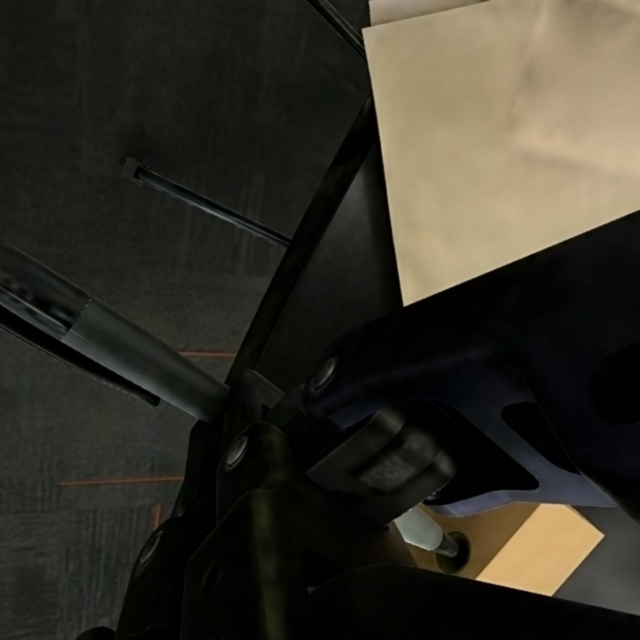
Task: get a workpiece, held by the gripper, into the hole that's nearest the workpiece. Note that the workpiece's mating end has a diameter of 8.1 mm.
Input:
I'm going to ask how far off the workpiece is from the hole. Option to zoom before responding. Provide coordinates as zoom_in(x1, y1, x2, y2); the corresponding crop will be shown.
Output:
zoom_in(410, 480, 530, 600)
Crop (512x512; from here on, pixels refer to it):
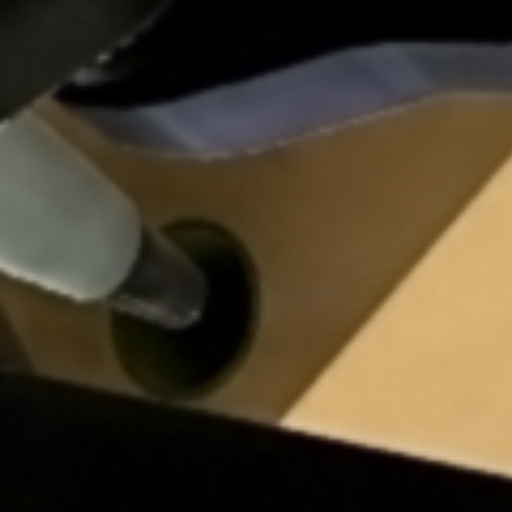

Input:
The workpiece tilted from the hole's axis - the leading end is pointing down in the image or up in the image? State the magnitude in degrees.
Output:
Down, 2 degrees

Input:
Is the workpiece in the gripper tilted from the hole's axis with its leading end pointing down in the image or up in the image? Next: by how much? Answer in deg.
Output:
Down, 2 degrees

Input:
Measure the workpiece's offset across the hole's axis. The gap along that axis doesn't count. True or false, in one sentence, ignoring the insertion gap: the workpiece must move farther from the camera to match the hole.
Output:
True, it must move farther from the camera.

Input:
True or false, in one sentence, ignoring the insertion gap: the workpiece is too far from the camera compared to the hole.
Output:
False, it is not too far from the camera.

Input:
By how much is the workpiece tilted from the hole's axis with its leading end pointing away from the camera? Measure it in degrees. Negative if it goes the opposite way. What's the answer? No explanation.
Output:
-6
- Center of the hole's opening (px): (184, 308)
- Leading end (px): (184, 298)
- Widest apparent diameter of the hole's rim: 163 px
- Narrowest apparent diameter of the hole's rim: 129 px
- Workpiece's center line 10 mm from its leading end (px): (80, 234)
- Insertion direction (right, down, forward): [0.70, 0.53, 0.49]
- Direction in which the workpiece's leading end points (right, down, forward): [0.73, 0.56, 0.39]
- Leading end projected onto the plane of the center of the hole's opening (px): (207, 311)
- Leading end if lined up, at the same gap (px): (161, 295)
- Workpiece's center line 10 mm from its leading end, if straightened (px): (89, 245)
